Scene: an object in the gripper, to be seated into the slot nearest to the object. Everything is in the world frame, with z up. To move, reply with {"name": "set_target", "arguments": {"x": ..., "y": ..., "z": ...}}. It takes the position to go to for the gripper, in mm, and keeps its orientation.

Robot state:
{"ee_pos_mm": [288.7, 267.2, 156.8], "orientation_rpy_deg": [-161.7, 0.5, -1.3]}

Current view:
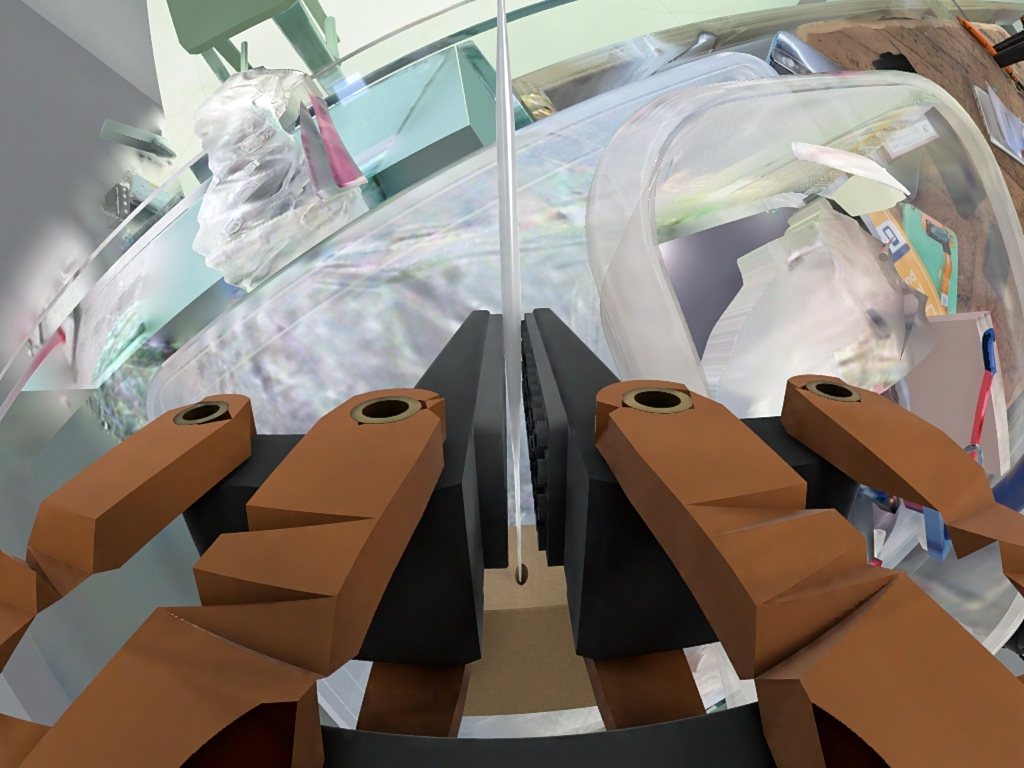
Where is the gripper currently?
[288.7, 267.2, 156.8]

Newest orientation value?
[-161.7, 0.5, -1.3]

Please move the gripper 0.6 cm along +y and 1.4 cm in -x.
{"name": "set_target", "arguments": {"x": 274.7, "y": 273.2, "z": 156.8}}
